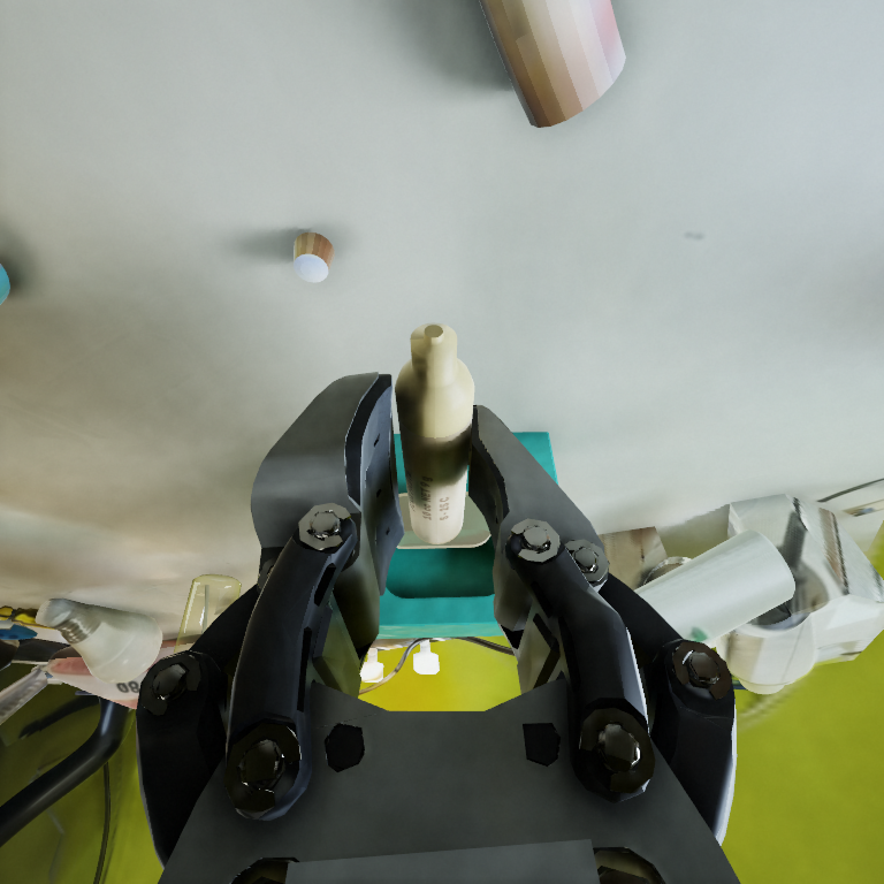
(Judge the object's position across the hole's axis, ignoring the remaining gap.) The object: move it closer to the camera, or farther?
Closer
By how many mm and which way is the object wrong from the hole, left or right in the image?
2.5 mm left
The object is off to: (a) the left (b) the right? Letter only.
a
